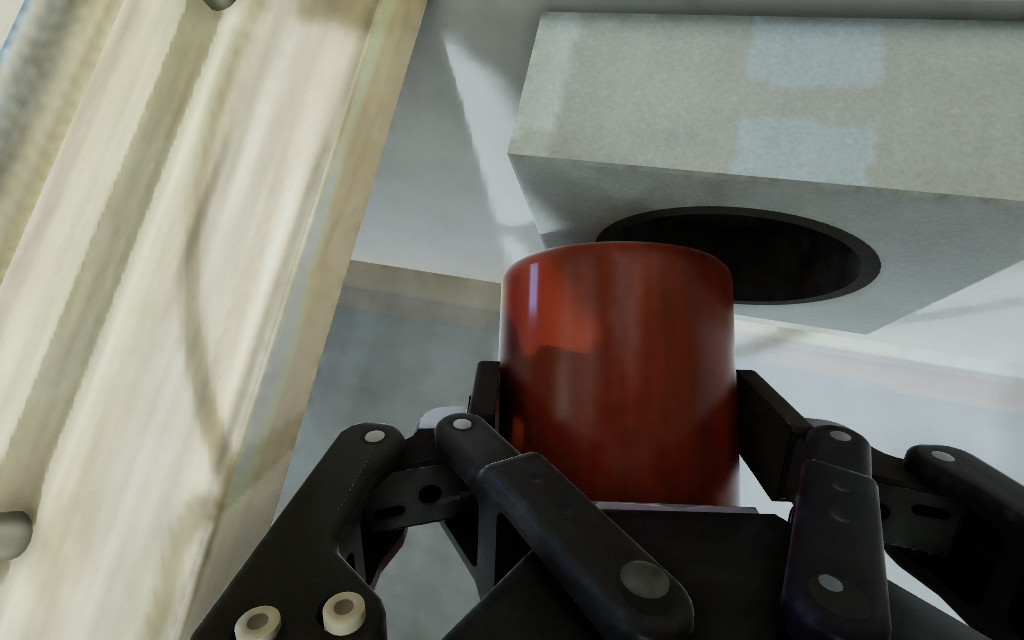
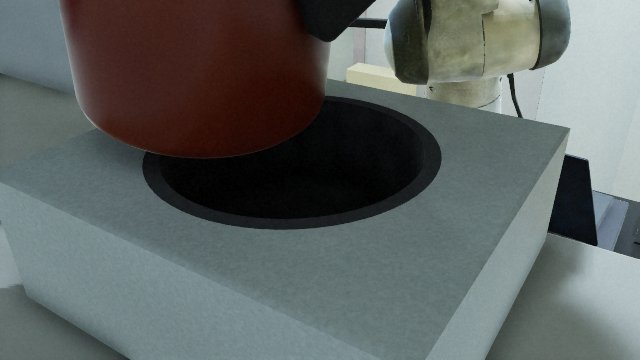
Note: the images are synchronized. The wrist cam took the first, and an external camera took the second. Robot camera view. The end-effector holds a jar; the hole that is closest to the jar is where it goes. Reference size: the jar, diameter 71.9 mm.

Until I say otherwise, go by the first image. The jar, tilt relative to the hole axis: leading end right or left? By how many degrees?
left, 9.9°
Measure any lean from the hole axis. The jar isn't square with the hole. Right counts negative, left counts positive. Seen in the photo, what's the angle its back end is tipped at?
-9.9°
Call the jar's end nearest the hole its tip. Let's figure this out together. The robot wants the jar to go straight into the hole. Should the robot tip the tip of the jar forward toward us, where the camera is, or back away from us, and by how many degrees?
Back away from us, 3.8 degrees.
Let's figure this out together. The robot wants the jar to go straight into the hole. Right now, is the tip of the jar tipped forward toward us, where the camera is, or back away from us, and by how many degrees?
Forward toward us, 3.8 degrees.
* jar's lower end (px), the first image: [612, 272]
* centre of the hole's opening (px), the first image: [723, 265]
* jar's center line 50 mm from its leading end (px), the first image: [611, 428]
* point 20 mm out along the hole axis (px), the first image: [714, 325]
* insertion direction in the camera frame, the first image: [0.22, -0.96, 0.19]
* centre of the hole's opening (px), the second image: [293, 146]
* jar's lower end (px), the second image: [205, 95]
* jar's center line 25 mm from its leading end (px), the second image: [203, 15]
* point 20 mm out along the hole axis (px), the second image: [290, 78]
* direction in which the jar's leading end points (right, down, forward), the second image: [-0.10, 0.78, 0.61]
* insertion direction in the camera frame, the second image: [0.01, 0.87, 0.49]
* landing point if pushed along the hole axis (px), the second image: [208, 119]
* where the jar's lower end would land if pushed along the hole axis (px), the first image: [616, 249]
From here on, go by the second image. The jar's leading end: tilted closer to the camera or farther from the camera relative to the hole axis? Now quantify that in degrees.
farther, 9.4°
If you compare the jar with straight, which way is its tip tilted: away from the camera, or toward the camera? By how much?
Away from the camera, 9.4 degrees
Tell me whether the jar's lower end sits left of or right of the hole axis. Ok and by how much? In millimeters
left, 24.0 mm
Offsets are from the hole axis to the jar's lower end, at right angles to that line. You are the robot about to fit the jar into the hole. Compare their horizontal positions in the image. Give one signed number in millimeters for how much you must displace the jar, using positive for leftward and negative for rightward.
-24.0 mm
